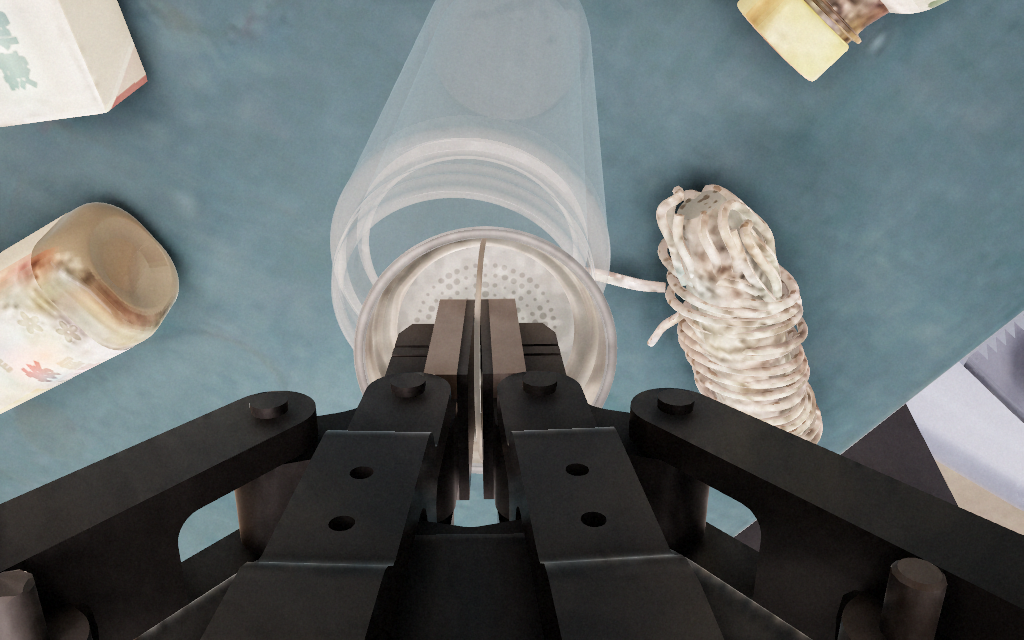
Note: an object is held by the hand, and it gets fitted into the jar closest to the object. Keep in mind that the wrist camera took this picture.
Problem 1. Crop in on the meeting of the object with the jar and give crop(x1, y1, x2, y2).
crop(100, 20, 710, 630)
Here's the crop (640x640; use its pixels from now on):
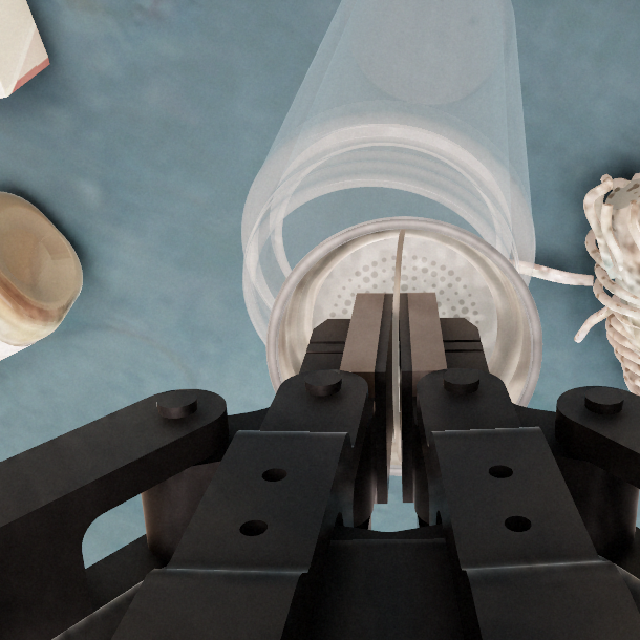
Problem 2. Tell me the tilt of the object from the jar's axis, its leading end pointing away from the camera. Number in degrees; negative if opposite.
18
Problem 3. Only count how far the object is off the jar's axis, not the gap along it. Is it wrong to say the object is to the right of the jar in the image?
No
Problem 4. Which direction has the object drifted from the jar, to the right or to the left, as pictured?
It has drifted to the right.
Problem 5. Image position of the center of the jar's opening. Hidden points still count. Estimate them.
[378, 301]
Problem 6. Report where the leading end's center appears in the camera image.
[404, 327]
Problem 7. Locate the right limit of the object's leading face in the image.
[508, 341]
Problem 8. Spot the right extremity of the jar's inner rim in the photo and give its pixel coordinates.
[503, 320]
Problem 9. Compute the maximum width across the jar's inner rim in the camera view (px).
253 px
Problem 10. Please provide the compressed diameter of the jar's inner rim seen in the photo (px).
206 px
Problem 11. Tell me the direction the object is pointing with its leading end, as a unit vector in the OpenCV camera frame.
[-0.03, -0.31, 0.95]
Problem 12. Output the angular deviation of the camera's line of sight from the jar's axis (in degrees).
35 degrees
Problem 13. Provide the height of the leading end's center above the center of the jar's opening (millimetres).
8.4 mm
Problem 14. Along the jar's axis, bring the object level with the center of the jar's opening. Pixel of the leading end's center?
[407, 303]
